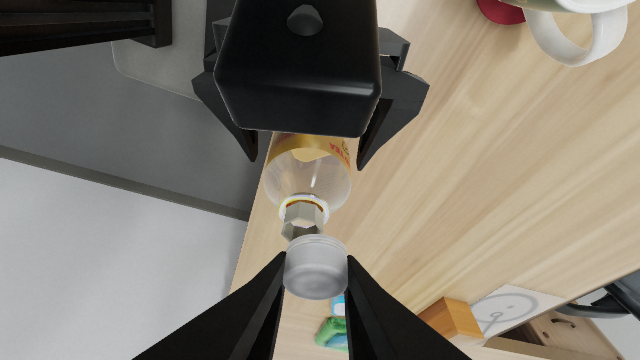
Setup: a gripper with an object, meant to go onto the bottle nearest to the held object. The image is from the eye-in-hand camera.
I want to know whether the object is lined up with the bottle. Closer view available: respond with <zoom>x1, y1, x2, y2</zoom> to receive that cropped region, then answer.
<zoom>250, 190, 360, 300</zoom>
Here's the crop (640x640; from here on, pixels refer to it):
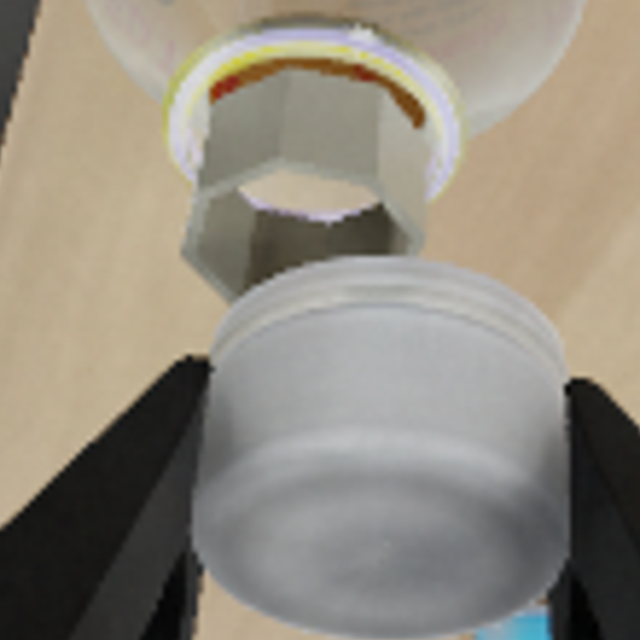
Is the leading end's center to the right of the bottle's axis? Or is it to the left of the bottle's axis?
Right
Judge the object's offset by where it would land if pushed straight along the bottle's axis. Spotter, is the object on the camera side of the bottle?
Yes
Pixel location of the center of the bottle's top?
(302, 246)
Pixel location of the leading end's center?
(388, 371)
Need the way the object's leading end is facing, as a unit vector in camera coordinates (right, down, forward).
[0.03, -0.60, 0.80]
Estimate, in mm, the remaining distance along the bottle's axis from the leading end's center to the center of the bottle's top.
17 mm
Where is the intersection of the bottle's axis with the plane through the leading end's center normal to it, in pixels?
(285, 399)
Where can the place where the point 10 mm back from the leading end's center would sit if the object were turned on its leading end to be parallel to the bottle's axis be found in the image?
(383, 482)
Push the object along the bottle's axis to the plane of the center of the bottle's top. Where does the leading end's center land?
(394, 219)
